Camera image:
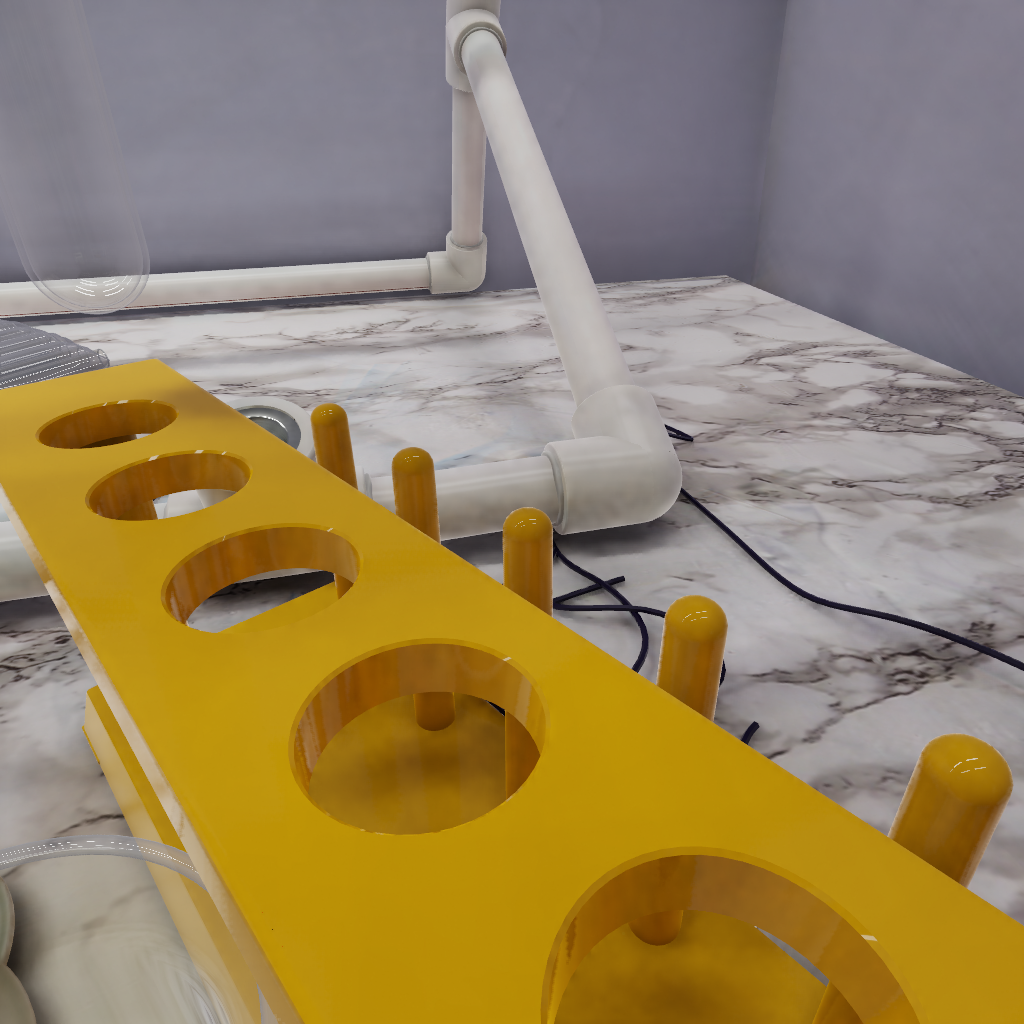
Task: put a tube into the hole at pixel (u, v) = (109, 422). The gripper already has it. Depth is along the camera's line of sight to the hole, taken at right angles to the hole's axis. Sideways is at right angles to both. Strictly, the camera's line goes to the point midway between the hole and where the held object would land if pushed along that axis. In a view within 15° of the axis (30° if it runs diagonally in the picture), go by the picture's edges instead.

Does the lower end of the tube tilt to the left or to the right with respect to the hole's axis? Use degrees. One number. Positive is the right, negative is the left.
1

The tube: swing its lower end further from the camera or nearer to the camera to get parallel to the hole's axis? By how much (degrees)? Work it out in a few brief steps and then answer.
If it were straight, the tube would be seen about 78° from end-on
It's seen about 73° from end-on
Its rear end leans 78 - 73 = 5° nearer to the camera, so its lower end points further from the camera
=> nearer, 5°

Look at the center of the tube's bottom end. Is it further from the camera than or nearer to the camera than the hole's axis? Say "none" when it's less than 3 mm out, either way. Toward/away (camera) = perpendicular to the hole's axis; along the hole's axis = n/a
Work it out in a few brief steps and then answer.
Lower end at (104, 311), hole at (109, 422)
Gap along the axis ≈ 16.6 mm
Pushed straight in, it lands at (130, 398)
Its miss has a component of 20.5 px further from the camera
Scale that way ≈ 1.75 px/mm
Offset = 20.5 / 1.75 = 11.7 mm
=> further

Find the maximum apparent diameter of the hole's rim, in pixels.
140 px

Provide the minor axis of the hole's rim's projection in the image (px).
41 px

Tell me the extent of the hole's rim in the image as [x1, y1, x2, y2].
[38, 400, 176, 448]

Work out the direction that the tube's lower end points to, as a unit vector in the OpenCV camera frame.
[-0.01, 0.82, 0.57]

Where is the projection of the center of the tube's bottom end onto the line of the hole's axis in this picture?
(80, 329)
